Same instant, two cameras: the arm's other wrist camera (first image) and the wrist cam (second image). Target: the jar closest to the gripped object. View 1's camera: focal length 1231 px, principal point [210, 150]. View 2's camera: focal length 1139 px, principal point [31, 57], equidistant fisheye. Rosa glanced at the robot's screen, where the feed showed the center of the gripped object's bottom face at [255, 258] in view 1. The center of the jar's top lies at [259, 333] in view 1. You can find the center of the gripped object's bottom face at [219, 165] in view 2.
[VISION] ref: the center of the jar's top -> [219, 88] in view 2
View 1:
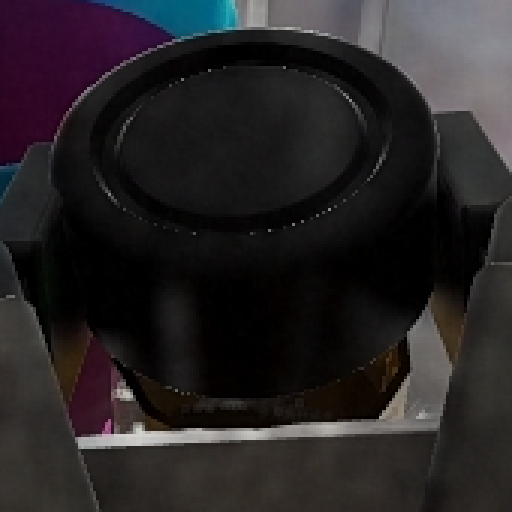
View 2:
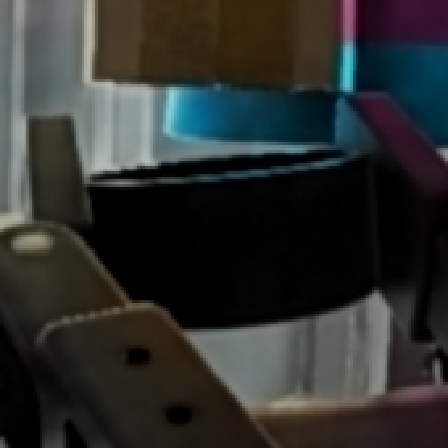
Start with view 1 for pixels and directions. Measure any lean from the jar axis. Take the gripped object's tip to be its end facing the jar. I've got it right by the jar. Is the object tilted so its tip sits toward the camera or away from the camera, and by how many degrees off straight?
Tip away from the camera, 2°

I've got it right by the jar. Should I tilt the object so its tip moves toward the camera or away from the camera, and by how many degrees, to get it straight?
Tip toward the camera, 2°

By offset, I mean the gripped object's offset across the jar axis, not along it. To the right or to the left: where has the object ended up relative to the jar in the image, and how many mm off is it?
To the left, 1 mm

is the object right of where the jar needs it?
no

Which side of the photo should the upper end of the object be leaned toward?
The right.

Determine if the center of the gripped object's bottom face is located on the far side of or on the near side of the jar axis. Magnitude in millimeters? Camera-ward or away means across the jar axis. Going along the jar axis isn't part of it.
far side, 2 mm

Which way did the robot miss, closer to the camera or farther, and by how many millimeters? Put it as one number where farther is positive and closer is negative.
+2 mm
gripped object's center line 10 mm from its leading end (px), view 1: [247, 197]
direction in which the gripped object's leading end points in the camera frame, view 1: [0.11, 0.77, 0.63]
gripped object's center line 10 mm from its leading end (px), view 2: [225, 235]
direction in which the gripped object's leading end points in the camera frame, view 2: [-0.09, -0.99, 0.04]
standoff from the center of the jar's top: 11 mm
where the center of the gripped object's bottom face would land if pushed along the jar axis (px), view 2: [222, 88]
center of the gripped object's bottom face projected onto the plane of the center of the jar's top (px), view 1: [251, 321]
